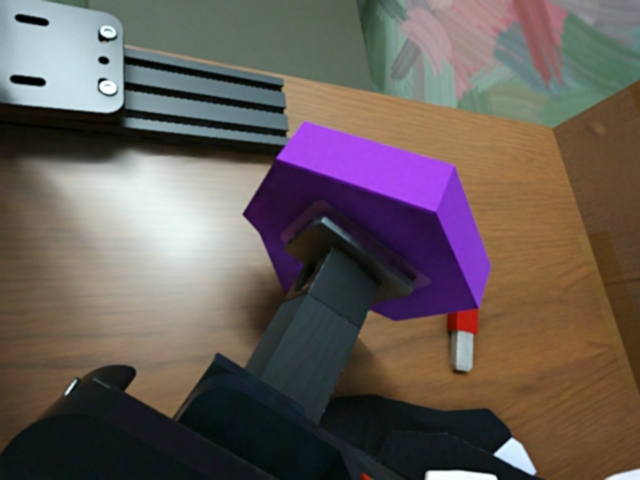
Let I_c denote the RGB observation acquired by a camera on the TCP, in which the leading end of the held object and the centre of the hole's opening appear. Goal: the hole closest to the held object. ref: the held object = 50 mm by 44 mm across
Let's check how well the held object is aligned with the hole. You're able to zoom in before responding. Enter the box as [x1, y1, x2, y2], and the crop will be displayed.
[220, 120, 540, 440]
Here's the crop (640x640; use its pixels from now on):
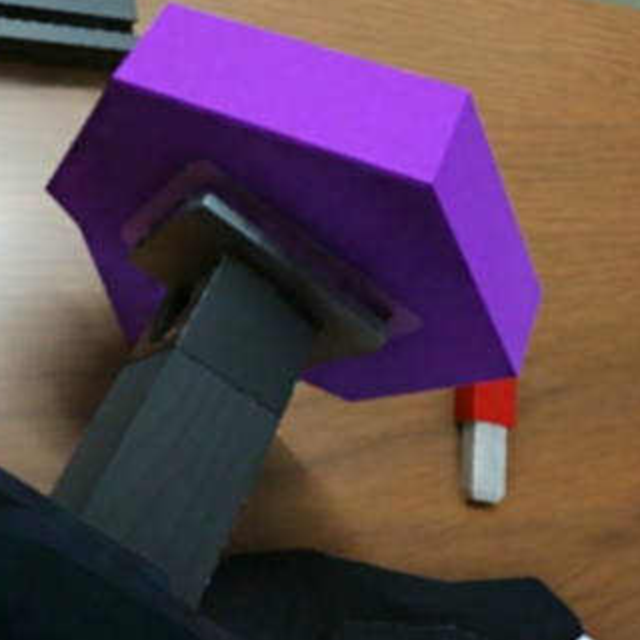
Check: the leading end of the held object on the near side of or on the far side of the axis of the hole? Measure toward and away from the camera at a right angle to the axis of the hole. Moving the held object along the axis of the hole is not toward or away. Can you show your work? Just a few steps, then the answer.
Leading end at (254, 280), hole at (256, 275)
Gap along the axis ≈ 3.9 mm
Pushed straight in, it lands at (261, 267)
Its miss has a component of 9.8 px to the near side
Scale that way ≈ 1.97 px/mm
Offset = 9.8 / 1.97 = 5.0 mm
=> Near side
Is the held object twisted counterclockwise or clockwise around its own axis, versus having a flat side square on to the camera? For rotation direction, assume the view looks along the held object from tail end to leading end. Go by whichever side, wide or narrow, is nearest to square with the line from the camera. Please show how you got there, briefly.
Across its leading end, its midline runs from (165, 216) to (338, 341)
Square to the camera, that would run from (157, 230) to (354, 332)
So it's rolled about 18° clockwise
=> Clockwise
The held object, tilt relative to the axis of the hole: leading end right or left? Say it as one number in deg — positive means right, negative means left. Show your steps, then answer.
Leading end at (254, 280)
50 mm back along its center line: (148, 485)
If it were straight, that would be at (148, 485)
The difference has a component of 0.6 px left
At about 5.16 px/mm, that's 0.6 / 5.16 = 0.1 mm
Its tail end leans asin(0.1 / 50) = 0° that way
=> 0
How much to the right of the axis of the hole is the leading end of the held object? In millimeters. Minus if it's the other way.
0.1
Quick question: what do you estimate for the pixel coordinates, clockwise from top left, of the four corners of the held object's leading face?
(132, 243), (207, 182), (398, 325), (289, 354)
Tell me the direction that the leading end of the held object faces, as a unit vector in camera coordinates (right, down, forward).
[0.45, -0.77, 0.46]
